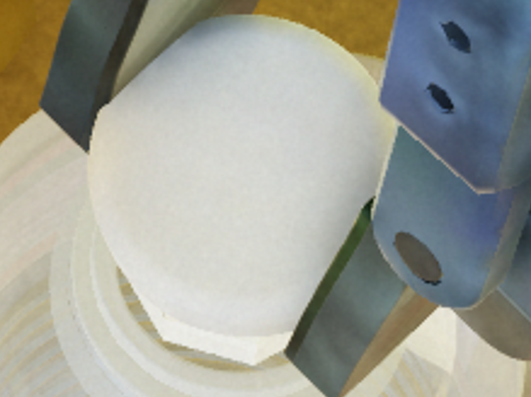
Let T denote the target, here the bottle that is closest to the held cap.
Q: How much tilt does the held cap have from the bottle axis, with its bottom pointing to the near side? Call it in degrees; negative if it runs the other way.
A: -9.0
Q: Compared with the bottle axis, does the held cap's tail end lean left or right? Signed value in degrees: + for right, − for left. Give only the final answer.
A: -5.2
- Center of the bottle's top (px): (242, 226)
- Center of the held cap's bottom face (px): (250, 183)
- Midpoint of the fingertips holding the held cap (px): (263, 183)
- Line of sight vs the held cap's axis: 10.3°
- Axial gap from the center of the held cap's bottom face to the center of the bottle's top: 13.0 mm
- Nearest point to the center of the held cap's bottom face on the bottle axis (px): (249, 184)
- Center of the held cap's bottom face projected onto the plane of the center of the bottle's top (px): (242, 225)
